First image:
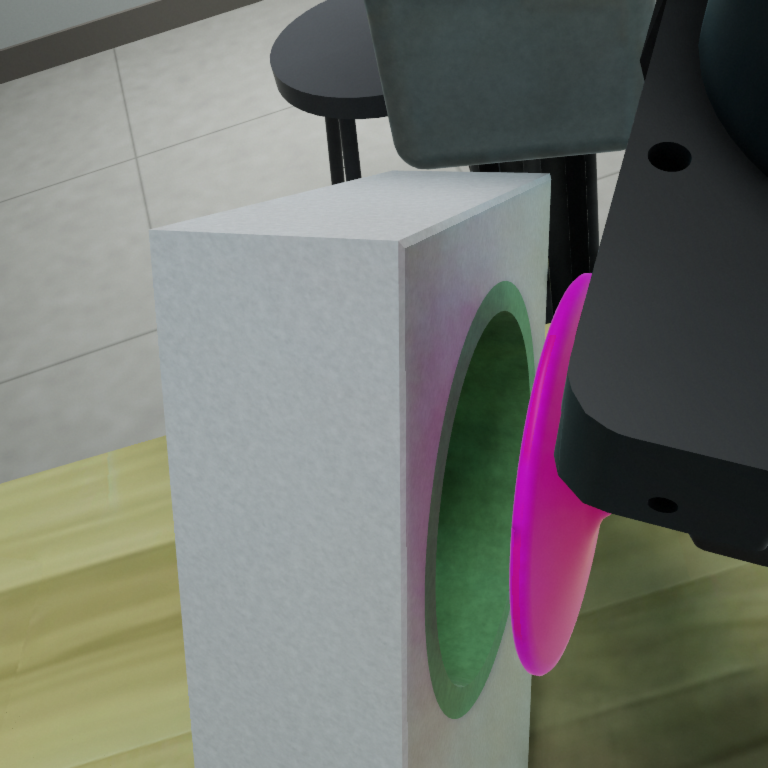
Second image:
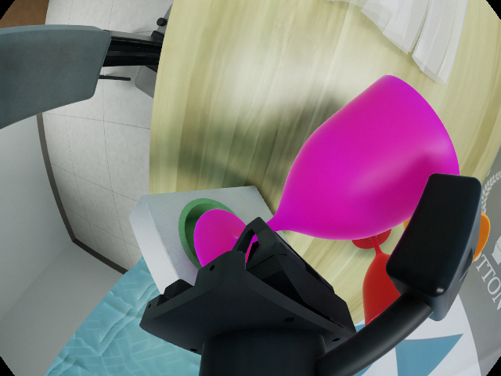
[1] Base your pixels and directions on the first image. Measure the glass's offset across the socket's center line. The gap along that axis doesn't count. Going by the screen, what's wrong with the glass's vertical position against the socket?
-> It's high
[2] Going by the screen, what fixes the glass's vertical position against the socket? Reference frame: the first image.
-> Bring it lower
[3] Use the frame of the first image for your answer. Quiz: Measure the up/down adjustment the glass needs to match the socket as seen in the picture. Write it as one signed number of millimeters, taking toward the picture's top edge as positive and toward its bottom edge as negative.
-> -6.8 mm
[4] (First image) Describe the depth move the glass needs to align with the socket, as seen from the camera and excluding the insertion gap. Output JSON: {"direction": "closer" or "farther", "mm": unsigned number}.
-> {"direction": "farther", "mm": 19.3}
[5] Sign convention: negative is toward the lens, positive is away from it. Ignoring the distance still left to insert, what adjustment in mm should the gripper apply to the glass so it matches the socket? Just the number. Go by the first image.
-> 19.3
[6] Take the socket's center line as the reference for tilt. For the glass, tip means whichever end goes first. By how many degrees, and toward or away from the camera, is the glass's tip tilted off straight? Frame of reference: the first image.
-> 3 degrees, away from the camera.
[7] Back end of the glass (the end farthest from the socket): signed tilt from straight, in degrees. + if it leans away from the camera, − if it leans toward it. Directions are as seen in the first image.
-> -3°
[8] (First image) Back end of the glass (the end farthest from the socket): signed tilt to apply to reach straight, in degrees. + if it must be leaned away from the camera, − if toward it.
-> 3°
